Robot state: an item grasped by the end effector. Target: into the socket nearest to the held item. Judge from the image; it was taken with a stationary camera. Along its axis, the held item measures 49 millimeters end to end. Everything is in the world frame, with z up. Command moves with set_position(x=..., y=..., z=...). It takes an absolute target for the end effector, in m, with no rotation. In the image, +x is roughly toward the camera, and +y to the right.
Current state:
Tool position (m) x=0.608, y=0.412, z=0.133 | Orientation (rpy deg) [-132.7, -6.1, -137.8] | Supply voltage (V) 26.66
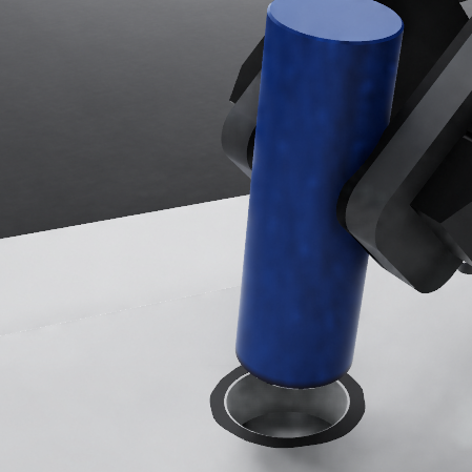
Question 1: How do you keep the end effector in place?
set_position(x=0.608, y=0.412, z=0.133)

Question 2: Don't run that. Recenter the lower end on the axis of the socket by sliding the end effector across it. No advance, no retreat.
set_position(x=0.606, y=0.411, z=0.133)
